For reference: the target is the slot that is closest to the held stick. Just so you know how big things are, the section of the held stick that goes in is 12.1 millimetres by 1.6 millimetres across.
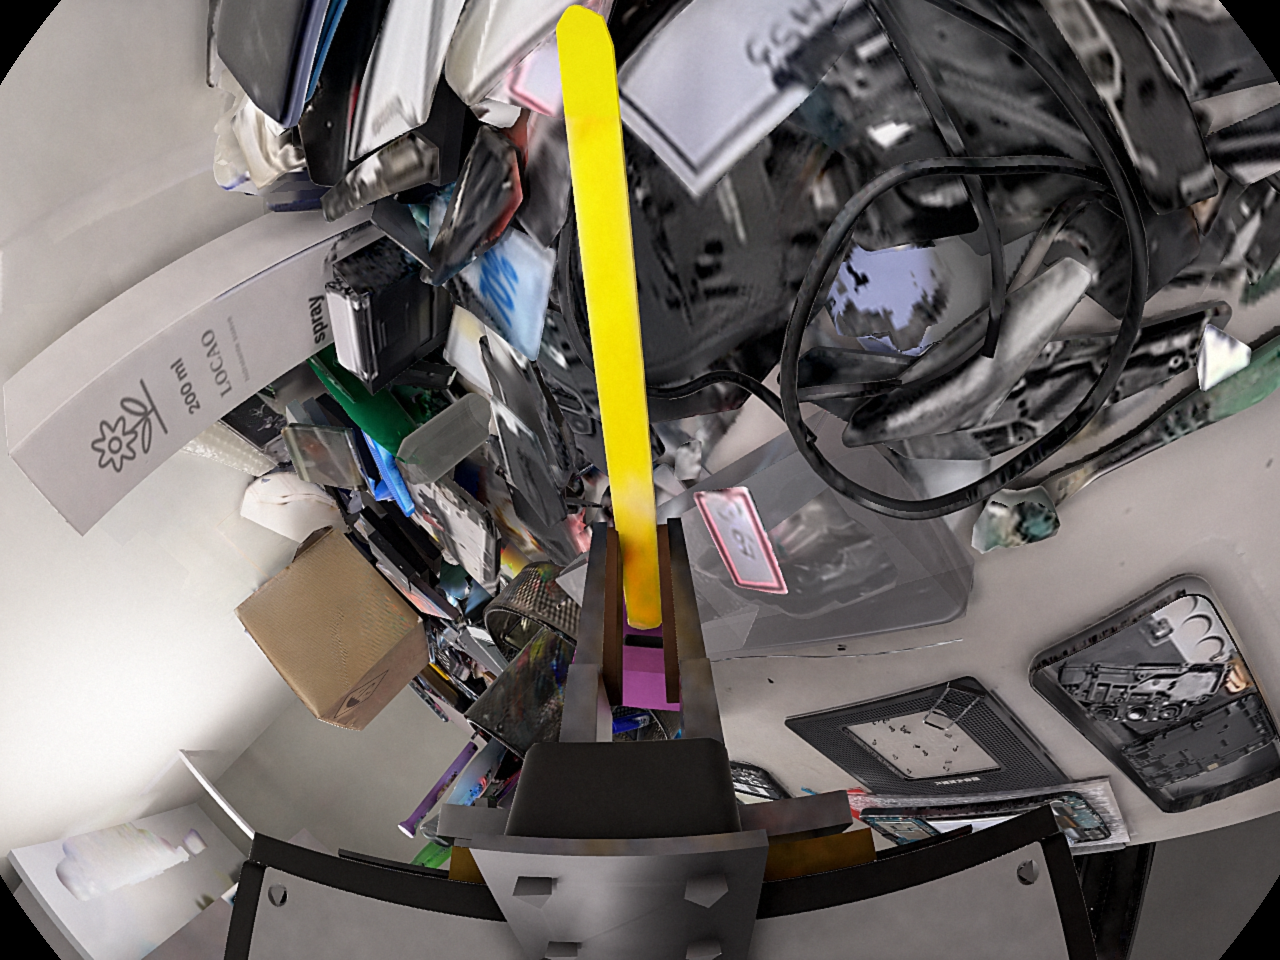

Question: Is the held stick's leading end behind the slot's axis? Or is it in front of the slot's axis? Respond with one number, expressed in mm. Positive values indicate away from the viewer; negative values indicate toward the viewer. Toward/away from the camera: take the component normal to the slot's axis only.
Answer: 2.3

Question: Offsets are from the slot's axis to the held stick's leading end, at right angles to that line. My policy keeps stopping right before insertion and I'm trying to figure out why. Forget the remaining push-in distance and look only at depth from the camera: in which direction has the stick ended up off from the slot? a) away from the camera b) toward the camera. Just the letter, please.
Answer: a

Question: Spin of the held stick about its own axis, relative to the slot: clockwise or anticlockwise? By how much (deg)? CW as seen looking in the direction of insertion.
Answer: Anticlockwise, 8.0°

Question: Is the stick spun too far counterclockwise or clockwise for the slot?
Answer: Counterclockwise

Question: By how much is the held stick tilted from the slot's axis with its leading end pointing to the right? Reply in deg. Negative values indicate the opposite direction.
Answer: -0.7

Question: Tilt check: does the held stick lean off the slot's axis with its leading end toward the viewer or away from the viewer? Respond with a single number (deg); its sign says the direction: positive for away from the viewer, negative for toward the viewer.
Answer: -0.7
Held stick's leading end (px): (646, 628)
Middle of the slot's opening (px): (646, 641)
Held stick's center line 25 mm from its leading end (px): (641, 582)
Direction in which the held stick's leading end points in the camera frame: [0.07, 0.76, 0.64]
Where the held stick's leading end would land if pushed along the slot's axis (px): (647, 635)
